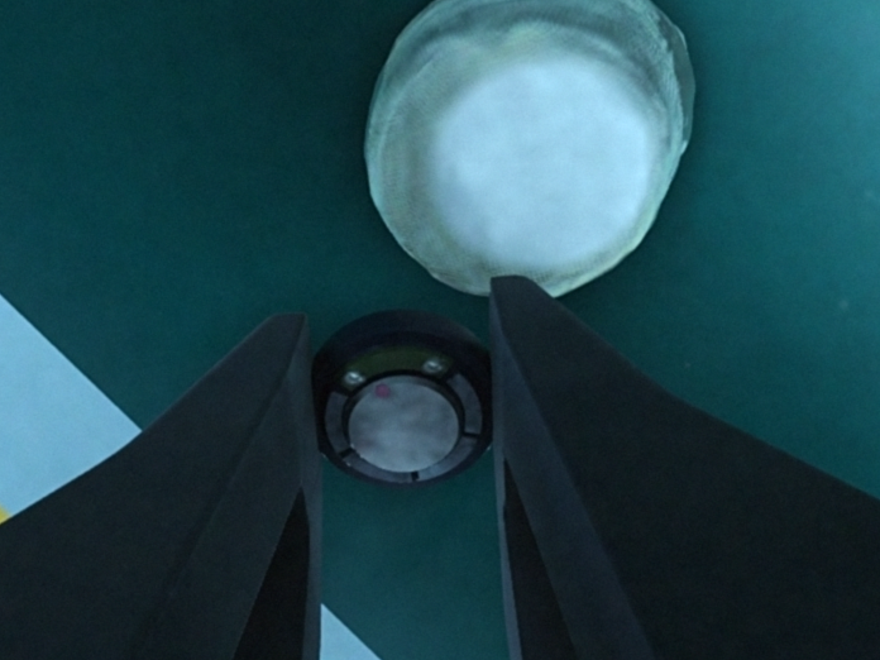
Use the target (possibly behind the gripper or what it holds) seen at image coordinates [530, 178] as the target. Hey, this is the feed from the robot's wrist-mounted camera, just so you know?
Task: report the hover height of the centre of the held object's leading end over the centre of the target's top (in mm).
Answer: 3.2 mm
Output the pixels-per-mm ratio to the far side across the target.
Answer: 12.1
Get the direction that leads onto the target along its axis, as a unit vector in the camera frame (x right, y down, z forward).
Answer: [0.03, -0.51, 0.86]
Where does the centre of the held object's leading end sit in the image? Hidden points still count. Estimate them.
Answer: (403, 392)
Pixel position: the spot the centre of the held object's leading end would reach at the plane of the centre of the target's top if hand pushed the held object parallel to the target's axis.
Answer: (403, 372)
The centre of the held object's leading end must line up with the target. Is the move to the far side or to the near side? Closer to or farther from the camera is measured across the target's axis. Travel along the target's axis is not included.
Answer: Near side
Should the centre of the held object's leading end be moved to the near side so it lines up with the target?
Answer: Yes
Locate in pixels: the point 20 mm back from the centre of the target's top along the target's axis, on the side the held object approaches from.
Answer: (553, 299)
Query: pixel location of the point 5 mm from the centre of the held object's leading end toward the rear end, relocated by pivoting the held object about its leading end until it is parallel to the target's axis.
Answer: (402, 425)
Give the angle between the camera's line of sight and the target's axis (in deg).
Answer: 23°
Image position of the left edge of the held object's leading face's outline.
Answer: (304, 399)
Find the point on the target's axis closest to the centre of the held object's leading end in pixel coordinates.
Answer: (533, 194)
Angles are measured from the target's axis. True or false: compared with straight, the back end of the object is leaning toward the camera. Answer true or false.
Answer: false
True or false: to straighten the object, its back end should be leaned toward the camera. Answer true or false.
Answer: true
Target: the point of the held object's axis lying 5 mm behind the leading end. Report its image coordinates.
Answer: (403, 428)
